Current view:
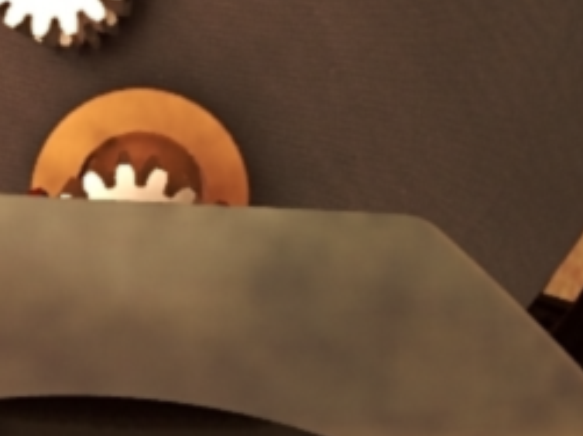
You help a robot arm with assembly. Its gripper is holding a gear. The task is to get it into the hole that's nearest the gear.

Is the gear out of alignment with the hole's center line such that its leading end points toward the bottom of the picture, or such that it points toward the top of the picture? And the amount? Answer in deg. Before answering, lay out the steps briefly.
Leading end at [128, 225]
10 mm back along its center line: [128, 234]
If it were straight, that would be at [128, 233]
The difference has a component of 0.8 px toward the bottom of the picture
At about 3.68 px/mm, that's 0.8 / 3.68 = 0.2 mm
Its tail end leans asin(0.2 / 10) = 1° that way, so its leading end points toward the top of the picture
So: 1 degree up

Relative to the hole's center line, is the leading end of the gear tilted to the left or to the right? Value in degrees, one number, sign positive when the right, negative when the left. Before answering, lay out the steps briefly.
Leading end at [128, 225]
10 mm back along its center line: [128, 234]
If it were straight, that would be at [128, 233]
The difference has a component of 0.5 px to the right
At about 3.8 px/mm, that's 0.5 / 3.8 = 0.1 mm
Its tail end leans asin(0.1 / 10) = 1° that way, so its leading end points to the left
So: -1

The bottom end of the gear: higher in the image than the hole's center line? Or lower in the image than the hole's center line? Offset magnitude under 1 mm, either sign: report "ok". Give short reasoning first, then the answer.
Leading end at [128, 225], hole at [140, 199]
Gap along the axis ≈ 24.4 mm
Pushed straight in, it lands at [128, 208]
Its miss has a component of 8.7 px toward the bottom of the picture
Scale that way ≈ 3.01 px/mm
Offset = 8.7 / 3.01 = 2.9 mm
So: Lower
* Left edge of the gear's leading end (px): [53, 225]
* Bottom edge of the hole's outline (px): [139, 265]
